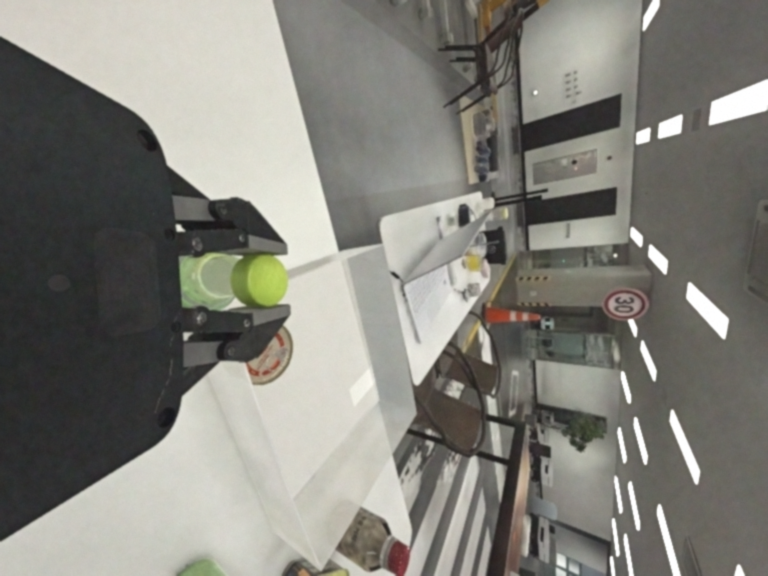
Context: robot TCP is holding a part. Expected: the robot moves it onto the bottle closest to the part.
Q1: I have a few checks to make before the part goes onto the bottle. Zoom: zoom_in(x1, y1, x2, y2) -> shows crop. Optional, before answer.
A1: zoom_in(200, 250, 320, 370)
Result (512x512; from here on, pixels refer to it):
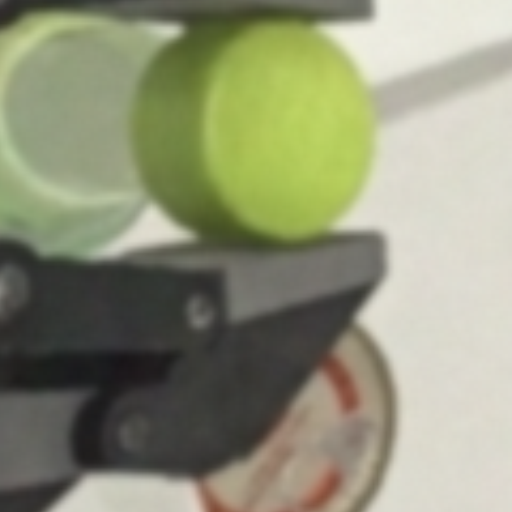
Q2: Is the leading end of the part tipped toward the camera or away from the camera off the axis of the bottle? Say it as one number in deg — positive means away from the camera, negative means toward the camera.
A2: -10
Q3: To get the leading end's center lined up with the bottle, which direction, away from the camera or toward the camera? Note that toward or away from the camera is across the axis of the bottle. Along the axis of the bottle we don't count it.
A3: away
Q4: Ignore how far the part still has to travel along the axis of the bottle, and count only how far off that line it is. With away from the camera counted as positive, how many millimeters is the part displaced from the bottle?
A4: -2.1 mm
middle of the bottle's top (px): (131, 108)
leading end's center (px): (231, 132)
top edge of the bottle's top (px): (122, 22)
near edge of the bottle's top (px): (37, 113)
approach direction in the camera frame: [-0.83, 0.01, 0.55]
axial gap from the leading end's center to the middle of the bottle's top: 29.3 mm
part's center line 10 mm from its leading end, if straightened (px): (275, 130)
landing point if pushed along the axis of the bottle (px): (120, 137)
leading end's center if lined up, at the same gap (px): (243, 100)
